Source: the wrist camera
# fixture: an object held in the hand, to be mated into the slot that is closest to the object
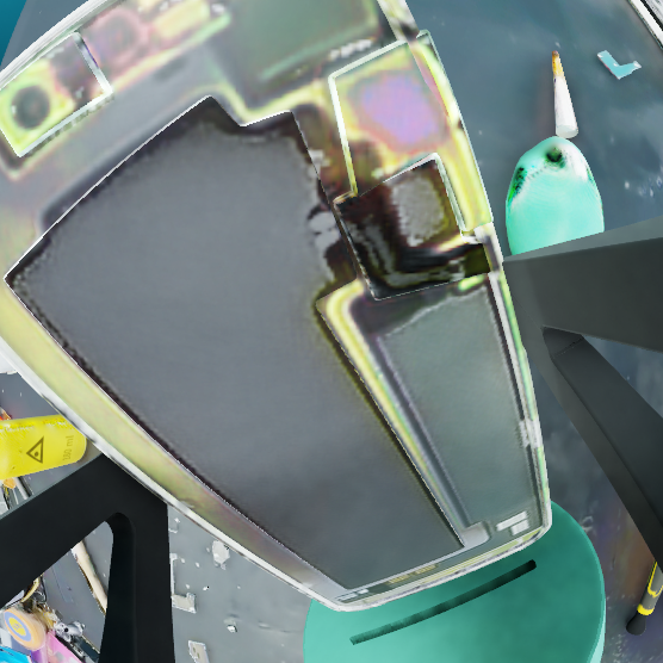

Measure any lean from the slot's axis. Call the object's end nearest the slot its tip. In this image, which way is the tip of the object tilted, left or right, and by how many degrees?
Left, 3 degrees
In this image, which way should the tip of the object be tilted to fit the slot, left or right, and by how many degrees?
Right, 3 degrees
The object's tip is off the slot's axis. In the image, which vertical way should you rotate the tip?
Down
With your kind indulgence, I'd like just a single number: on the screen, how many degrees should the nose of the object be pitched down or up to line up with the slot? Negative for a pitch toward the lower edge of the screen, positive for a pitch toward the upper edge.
-9°
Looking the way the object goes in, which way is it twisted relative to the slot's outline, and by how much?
Clockwise, 2°
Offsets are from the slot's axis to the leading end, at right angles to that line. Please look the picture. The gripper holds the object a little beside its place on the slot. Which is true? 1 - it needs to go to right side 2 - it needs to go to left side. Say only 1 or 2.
2
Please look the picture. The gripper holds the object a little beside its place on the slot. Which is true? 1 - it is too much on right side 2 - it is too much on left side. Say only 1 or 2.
1
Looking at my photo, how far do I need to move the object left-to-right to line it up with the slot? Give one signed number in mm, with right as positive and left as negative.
-8.9 mm
